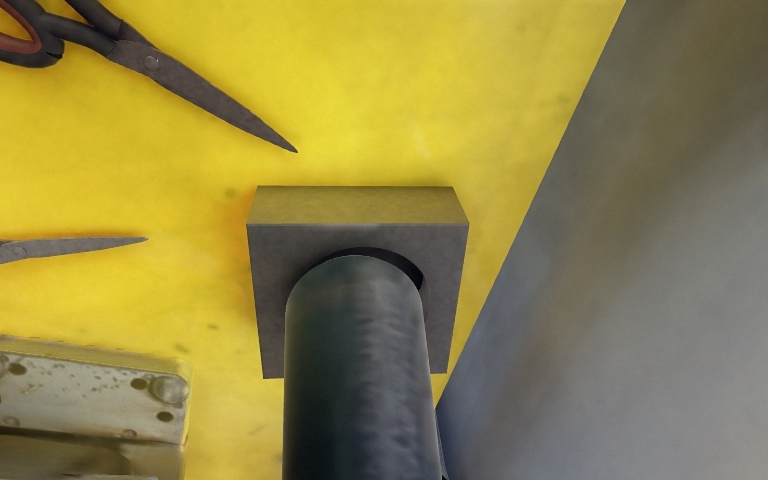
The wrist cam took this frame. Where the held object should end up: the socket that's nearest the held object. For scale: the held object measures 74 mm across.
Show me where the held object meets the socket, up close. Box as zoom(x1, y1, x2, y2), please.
zoom(170, 90, 560, 480)
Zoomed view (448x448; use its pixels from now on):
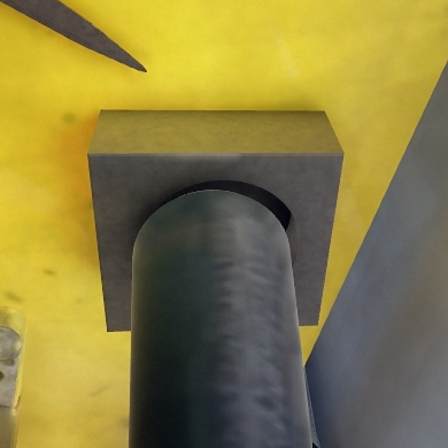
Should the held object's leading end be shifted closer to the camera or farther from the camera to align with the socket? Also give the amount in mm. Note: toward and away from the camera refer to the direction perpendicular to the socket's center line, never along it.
Farther, 0.5 mm
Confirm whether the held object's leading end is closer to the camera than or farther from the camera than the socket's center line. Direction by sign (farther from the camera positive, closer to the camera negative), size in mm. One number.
-0.5
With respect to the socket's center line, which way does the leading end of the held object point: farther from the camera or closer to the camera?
Farther
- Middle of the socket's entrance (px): (221, 247)
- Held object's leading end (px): (211, 254)
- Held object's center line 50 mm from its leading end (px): (215, 324)
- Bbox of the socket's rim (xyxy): [140, 180, 299, 306]
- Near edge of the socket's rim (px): (217, 180)
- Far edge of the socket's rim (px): (224, 305)
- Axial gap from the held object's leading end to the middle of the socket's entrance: 4.9 mm
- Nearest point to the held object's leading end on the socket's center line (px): (221, 254)
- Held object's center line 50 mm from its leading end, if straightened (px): (216, 333)
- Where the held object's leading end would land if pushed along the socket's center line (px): (211, 247)
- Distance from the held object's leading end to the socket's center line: 4.6 mm
